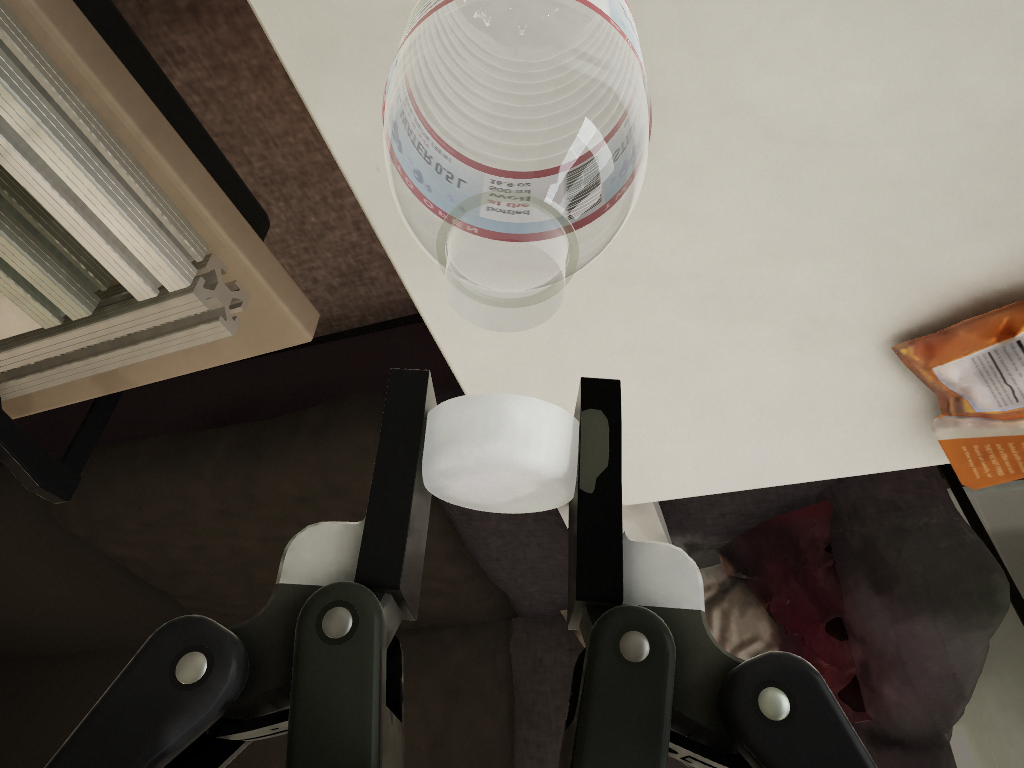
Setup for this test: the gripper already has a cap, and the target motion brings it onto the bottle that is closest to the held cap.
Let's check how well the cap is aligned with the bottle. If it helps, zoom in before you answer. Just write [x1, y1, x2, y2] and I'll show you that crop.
[320, 220, 690, 590]
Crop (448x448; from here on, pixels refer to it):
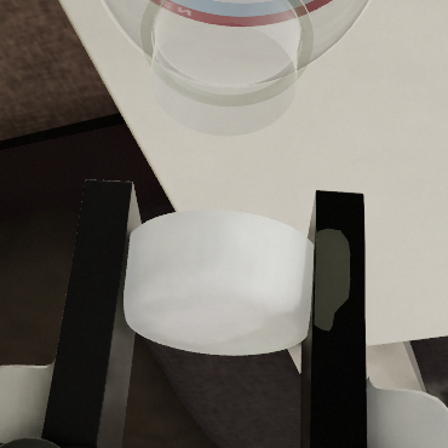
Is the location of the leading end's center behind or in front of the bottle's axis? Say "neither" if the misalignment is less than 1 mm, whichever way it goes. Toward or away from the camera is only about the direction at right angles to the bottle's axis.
Behind
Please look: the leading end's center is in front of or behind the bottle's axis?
Behind
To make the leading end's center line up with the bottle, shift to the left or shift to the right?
Left
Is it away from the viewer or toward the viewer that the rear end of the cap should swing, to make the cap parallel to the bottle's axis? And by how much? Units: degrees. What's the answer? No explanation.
14° toward
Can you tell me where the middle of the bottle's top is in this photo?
(223, 83)
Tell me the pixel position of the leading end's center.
(222, 252)
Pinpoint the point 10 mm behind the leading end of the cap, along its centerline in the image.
(217, 317)
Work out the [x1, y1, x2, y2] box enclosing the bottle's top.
[149, 22, 296, 136]
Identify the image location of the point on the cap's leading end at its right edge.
(318, 260)
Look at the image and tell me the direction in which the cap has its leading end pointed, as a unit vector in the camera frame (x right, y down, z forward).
[0.07, -0.88, 0.47]
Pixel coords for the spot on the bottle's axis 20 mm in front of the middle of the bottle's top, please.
(215, 178)
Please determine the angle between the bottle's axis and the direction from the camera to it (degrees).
40
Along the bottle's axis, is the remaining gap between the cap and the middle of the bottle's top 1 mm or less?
No
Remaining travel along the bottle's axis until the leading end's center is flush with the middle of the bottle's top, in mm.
21.6 mm
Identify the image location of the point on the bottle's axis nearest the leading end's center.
(214, 187)
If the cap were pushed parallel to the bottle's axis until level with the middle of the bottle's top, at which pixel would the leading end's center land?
(229, 149)
